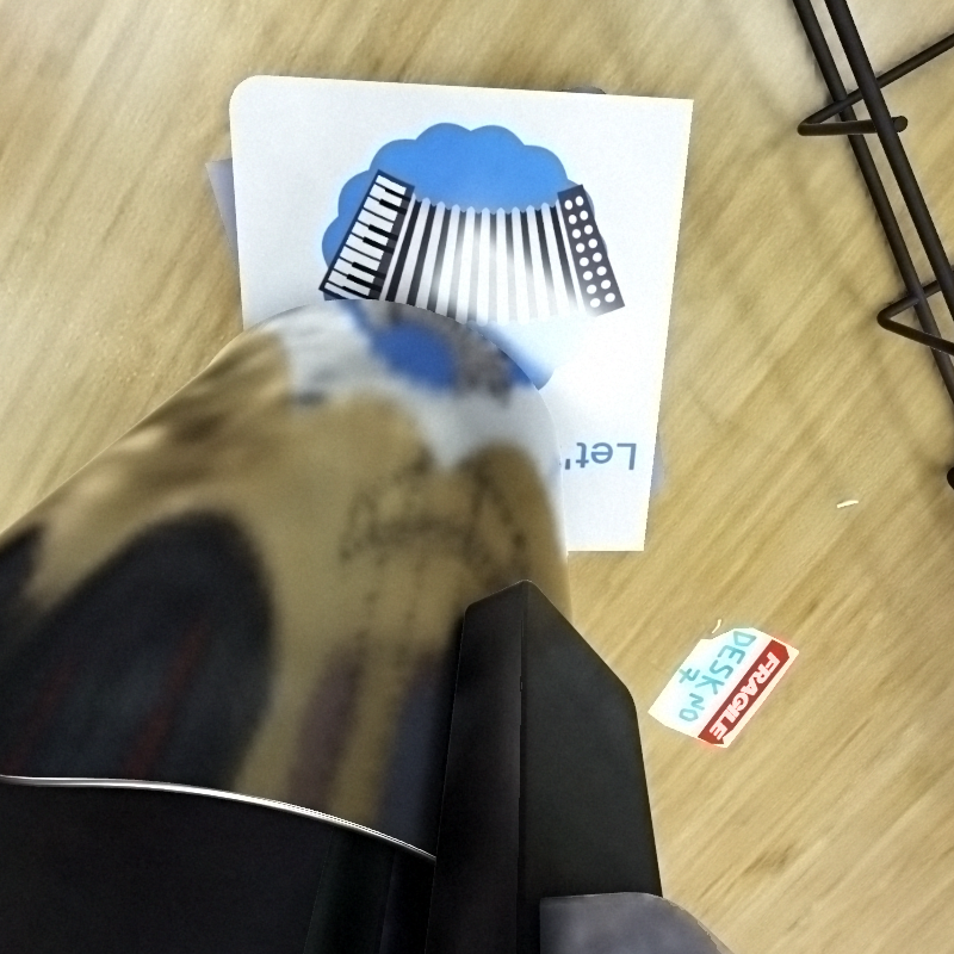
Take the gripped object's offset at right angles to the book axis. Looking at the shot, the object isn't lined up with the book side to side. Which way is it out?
Left
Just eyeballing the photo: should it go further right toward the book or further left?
It should go further right.
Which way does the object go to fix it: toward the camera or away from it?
Toward the camera, 26.6 mm.
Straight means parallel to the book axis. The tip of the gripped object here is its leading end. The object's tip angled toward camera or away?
toward
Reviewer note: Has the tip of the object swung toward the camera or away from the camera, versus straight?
The tip has swung 9.6° toward the camera.
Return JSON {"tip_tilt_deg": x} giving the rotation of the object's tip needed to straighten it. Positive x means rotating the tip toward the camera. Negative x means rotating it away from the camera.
{"tip_tilt_deg": -9.6}
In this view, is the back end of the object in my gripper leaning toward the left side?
Yes
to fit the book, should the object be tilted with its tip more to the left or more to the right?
left
